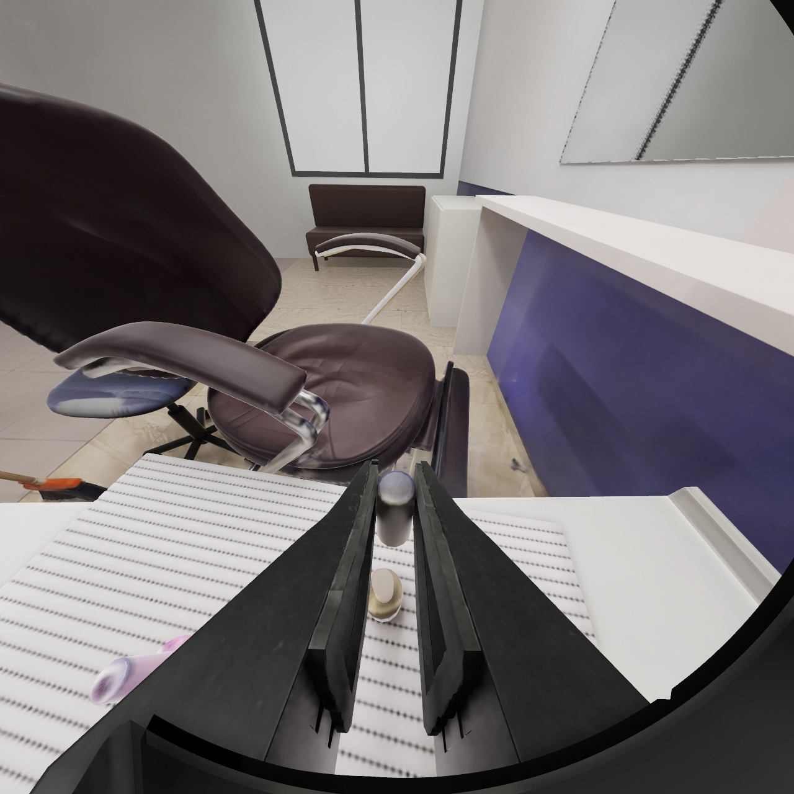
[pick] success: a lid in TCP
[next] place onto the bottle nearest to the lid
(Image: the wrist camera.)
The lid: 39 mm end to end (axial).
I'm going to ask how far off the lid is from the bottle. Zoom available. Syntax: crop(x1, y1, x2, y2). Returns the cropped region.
crop(320, 480, 470, 630)
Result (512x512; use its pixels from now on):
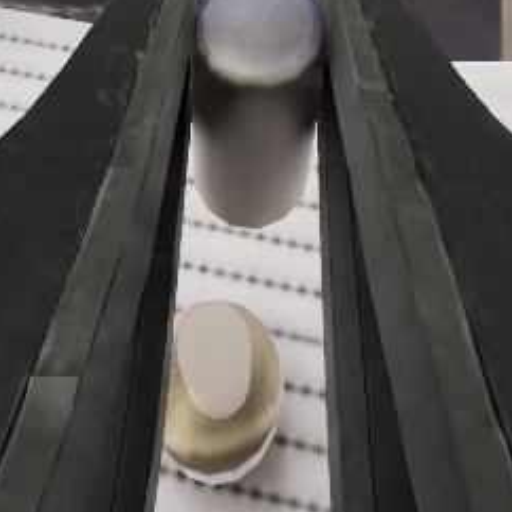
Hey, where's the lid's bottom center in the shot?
(251, 166)
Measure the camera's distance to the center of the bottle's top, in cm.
16.4 cm
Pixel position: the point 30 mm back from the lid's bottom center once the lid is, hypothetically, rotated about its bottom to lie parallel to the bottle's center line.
(251, 76)
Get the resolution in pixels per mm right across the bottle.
6.2
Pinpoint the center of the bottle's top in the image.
(214, 347)
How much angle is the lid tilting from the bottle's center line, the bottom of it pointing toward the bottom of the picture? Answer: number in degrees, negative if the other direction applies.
4
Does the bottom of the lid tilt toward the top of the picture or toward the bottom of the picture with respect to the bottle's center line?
down
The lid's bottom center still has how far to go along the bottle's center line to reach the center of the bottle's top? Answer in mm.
Can't tell exactly when looking along the axis: probably 35 to 52 mm. A look from the side would settle it.
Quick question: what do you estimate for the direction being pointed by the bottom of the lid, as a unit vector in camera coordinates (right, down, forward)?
[-0.03, 0.76, 0.65]
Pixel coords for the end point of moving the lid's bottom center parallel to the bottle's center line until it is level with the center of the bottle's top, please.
(250, 250)
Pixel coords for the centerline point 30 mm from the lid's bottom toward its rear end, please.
(257, 59)
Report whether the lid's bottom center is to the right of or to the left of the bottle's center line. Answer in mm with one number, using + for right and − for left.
6
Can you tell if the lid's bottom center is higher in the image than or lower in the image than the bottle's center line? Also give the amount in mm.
higher, 13 mm
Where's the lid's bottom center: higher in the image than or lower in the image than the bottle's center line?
higher
